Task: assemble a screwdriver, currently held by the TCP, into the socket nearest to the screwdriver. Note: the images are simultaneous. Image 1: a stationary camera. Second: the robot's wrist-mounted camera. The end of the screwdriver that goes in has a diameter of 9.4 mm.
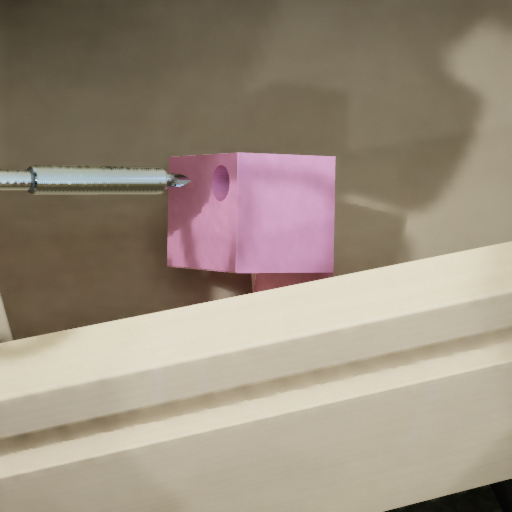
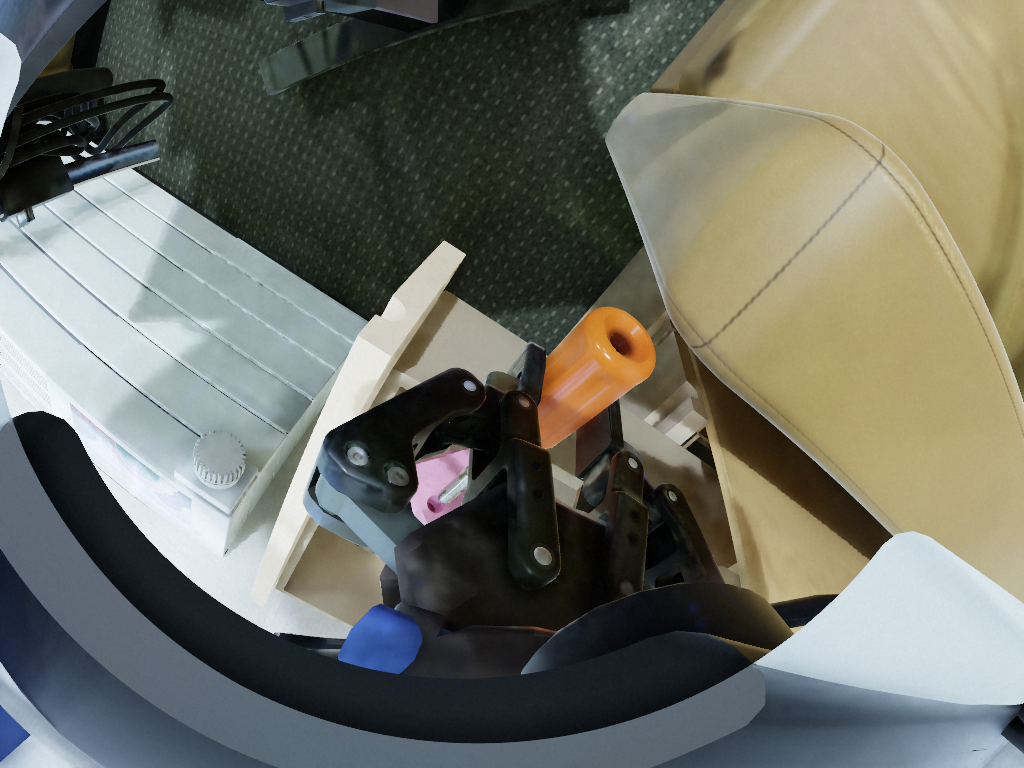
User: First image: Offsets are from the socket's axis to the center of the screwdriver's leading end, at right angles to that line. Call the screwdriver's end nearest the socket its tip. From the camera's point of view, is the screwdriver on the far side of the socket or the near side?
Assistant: The near side

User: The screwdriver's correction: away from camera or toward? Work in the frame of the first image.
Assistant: Away from the camera.

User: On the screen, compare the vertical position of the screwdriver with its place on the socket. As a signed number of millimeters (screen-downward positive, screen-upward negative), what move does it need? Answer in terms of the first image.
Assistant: +0.7 mm
